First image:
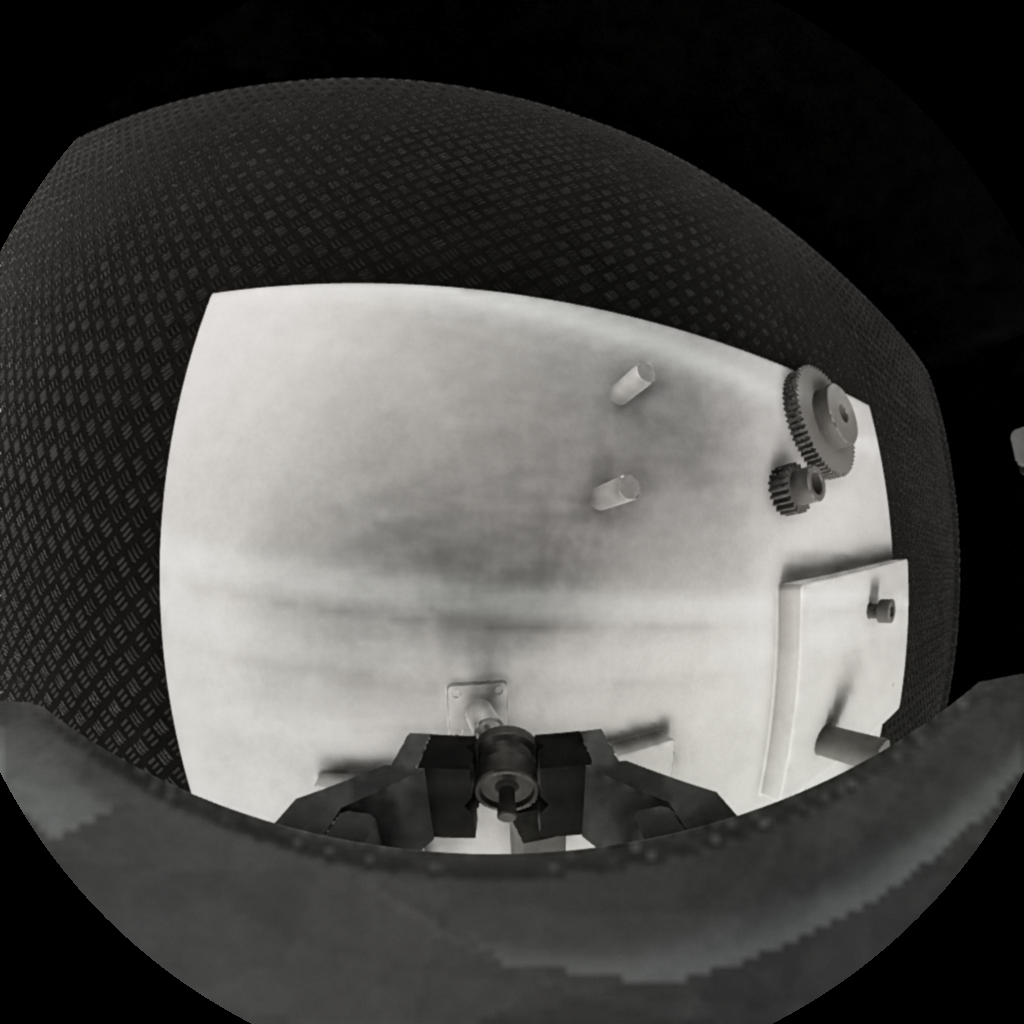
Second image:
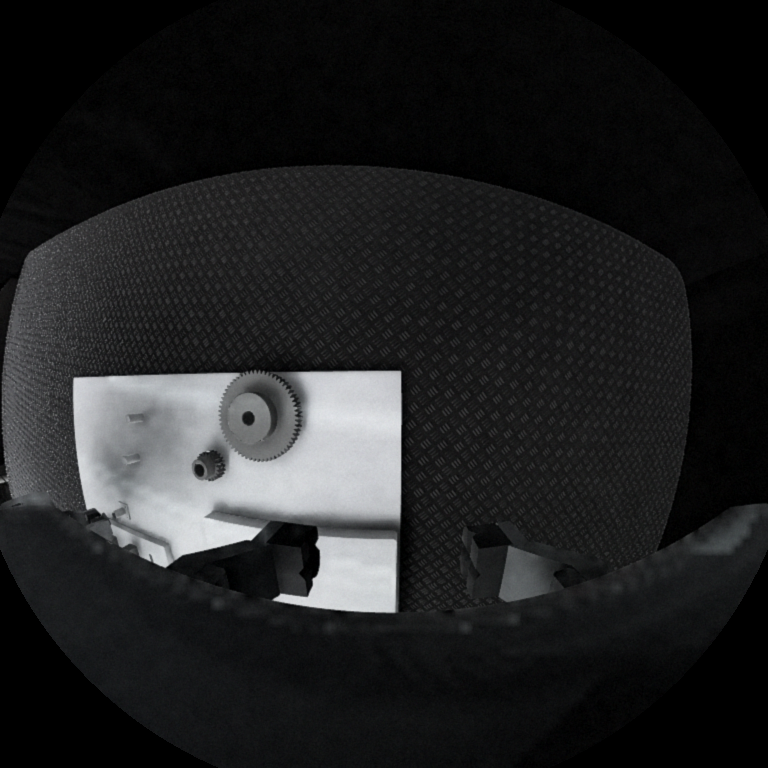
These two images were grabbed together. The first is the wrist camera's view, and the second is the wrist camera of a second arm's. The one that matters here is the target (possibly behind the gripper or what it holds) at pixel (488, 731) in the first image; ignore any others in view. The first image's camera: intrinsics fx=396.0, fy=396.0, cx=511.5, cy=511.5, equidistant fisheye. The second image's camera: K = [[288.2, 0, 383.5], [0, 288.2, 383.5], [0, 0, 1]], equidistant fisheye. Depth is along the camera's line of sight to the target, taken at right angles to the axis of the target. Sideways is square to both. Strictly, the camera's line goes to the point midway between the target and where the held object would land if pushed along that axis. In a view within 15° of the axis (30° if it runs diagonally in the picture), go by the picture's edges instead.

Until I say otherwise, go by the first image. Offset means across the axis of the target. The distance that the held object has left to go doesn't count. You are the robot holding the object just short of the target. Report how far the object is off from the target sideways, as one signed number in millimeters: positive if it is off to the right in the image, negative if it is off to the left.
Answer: +2 mm
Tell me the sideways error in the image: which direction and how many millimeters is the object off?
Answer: Right, 2 mm
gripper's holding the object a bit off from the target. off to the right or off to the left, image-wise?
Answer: to the right
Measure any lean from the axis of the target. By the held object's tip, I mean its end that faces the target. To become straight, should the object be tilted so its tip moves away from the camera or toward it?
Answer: It should be tilted so its tip moves away from the camera.
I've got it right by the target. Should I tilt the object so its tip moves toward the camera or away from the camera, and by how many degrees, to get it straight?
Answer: Tip away from the camera, 8°
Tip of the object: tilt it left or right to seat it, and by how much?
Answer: Left by 18°
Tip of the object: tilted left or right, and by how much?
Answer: Right by 18°
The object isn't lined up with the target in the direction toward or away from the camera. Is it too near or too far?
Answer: Too far
